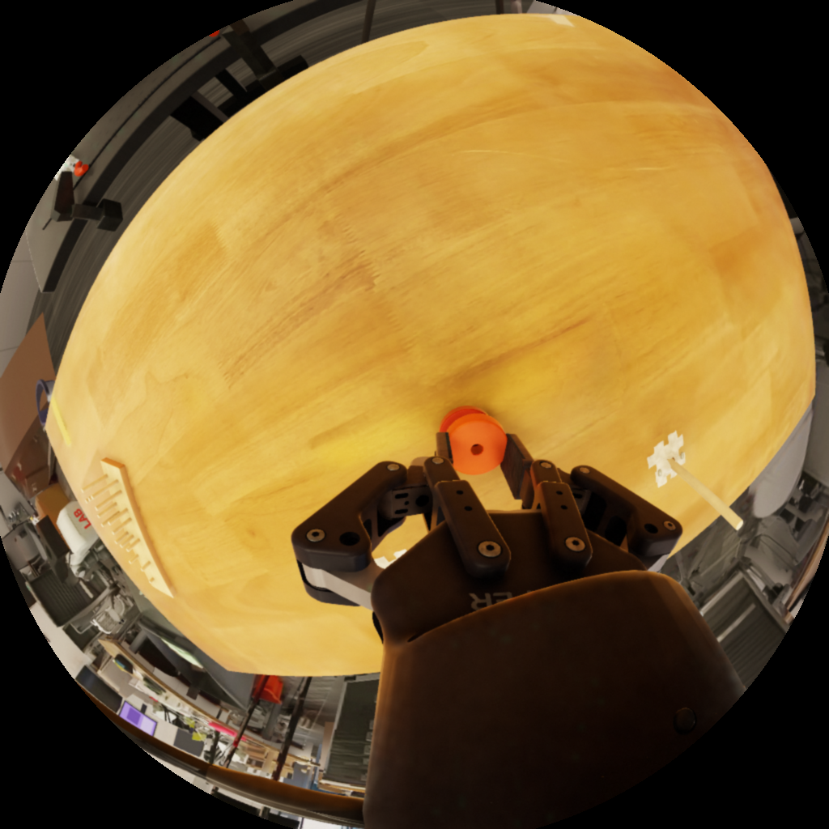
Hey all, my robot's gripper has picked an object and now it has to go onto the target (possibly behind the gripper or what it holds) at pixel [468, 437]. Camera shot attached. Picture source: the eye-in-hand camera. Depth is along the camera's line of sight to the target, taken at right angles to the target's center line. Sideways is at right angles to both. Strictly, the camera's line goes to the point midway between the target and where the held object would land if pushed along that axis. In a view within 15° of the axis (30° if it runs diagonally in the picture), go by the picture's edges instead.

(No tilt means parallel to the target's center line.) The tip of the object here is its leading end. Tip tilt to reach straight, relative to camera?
8° away from the camera.

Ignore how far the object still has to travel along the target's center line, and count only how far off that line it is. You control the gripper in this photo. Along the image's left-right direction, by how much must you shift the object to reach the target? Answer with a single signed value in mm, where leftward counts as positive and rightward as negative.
+2.9 mm

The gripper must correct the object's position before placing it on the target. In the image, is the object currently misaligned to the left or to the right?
To the right
